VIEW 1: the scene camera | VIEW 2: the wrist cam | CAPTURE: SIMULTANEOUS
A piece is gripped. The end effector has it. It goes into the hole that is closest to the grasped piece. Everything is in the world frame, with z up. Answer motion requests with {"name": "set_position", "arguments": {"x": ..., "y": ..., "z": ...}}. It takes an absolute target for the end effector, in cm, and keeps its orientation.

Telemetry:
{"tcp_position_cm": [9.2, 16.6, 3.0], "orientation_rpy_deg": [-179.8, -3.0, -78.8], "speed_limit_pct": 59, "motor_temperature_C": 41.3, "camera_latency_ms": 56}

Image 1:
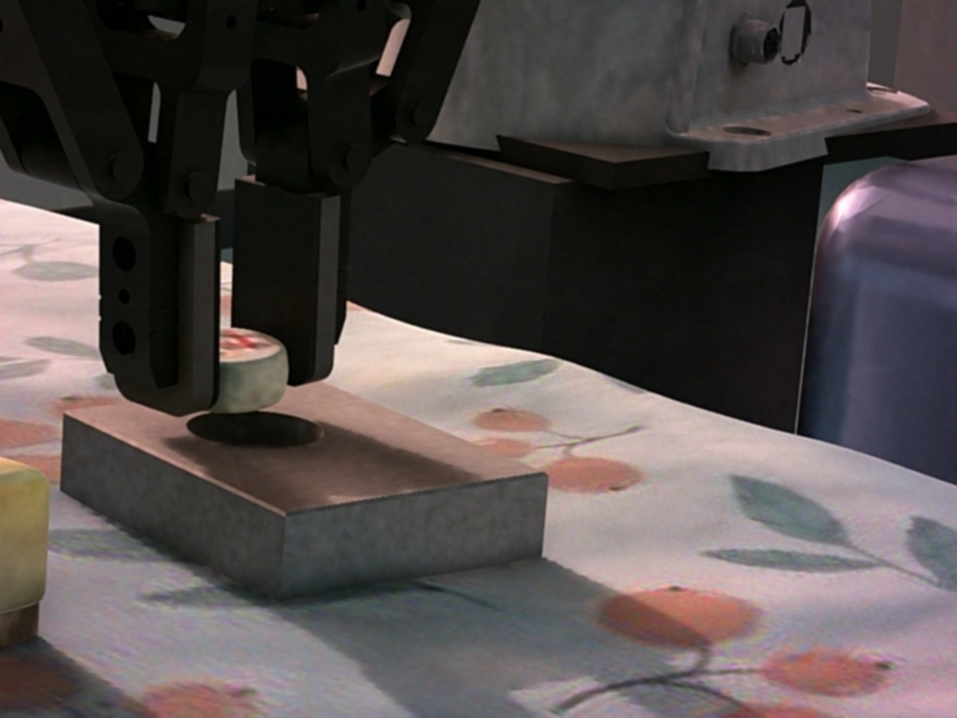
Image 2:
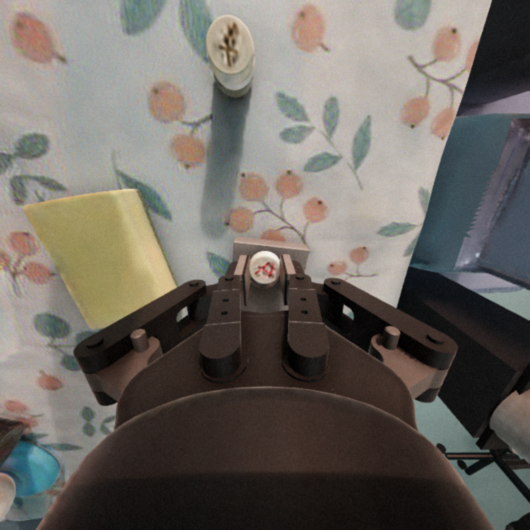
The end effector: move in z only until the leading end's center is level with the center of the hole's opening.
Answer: {"name": "set_position", "arguments": {"x": 9.2, "y": 16.6, "z": 2.6}}
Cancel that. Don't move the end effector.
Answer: {"name": "set_position", "arguments": {"x": 9.2, "y": 16.6, "z": 3.0}}
